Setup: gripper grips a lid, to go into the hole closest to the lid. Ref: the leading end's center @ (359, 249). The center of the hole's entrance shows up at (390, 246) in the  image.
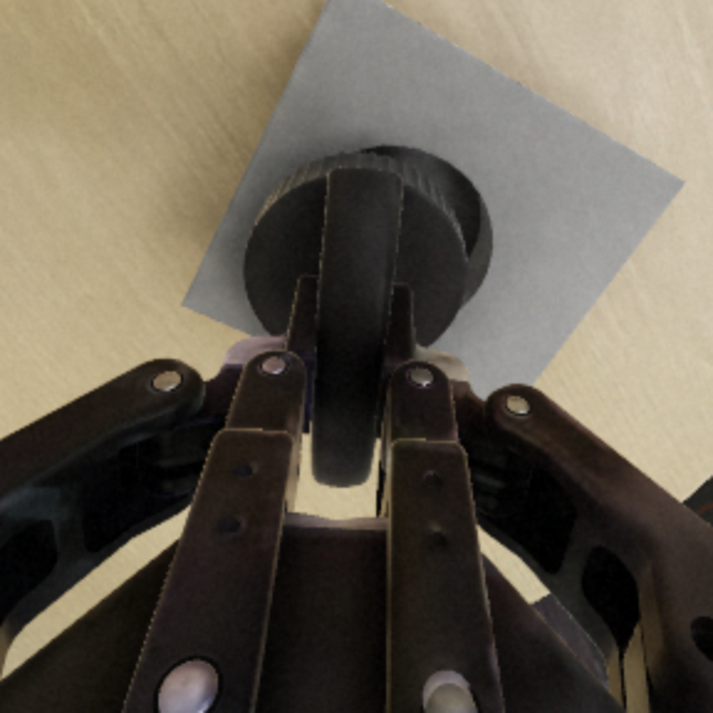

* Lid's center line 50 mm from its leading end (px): (352, 337)
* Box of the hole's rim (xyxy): [287, 145, 492, 334]
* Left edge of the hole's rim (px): (285, 243)
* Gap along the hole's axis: 5.0 mm
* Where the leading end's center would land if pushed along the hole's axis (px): (359, 243)
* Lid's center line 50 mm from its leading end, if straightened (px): (351, 331)
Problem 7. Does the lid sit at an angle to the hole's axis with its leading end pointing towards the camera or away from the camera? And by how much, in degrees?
Towards, 1.9°
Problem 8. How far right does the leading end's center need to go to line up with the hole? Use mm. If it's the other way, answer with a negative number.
10.8
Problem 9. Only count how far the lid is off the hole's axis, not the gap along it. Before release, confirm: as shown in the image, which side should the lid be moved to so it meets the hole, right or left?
Right
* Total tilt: 1.9°
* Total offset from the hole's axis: 10.8 mm
